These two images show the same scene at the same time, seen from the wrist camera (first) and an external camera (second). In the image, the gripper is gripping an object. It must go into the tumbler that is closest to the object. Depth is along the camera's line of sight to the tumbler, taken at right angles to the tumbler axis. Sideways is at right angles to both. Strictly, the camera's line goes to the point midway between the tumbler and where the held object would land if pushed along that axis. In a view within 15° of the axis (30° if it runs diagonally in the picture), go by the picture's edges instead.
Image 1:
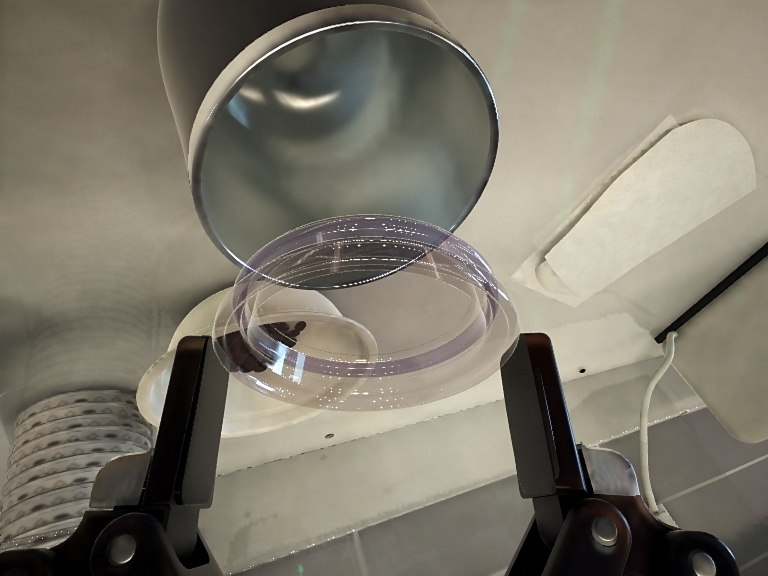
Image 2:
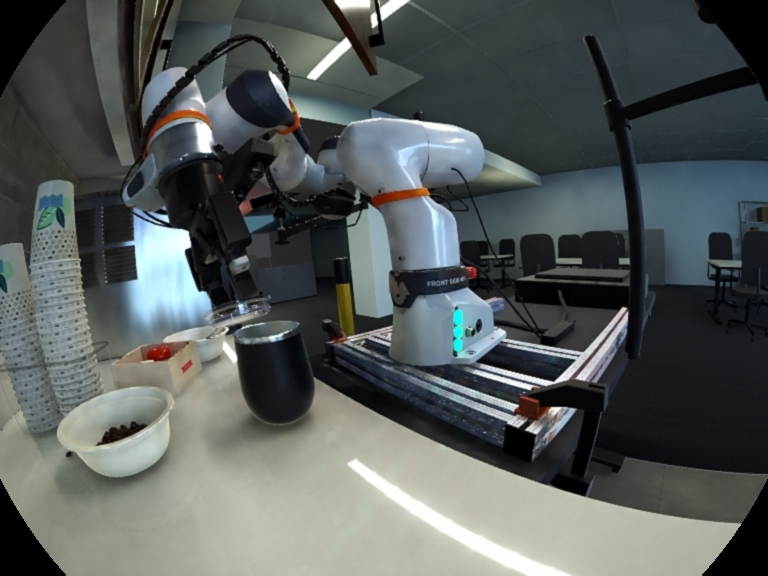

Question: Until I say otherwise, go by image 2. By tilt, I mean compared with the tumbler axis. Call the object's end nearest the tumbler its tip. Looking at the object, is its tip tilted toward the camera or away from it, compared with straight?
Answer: toward
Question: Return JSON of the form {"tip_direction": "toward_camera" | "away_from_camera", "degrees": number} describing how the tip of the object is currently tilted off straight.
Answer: {"tip_direction": "toward_camera", "degrees": 14}
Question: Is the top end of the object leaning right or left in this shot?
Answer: Left.
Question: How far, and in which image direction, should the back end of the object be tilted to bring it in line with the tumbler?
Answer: 7° to the right
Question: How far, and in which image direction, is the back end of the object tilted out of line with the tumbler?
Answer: 7° to the left
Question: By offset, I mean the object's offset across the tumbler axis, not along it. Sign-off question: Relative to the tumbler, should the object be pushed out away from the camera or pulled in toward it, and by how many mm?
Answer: Out away from the camera, 9 mm
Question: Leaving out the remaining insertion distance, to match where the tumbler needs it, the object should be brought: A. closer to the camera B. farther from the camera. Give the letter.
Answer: B
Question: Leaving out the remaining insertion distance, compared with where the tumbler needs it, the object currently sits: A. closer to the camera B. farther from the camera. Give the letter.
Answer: A
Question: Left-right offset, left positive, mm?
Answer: 27 mm
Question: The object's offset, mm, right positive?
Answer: -27 mm
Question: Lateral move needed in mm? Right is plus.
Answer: 27 mm
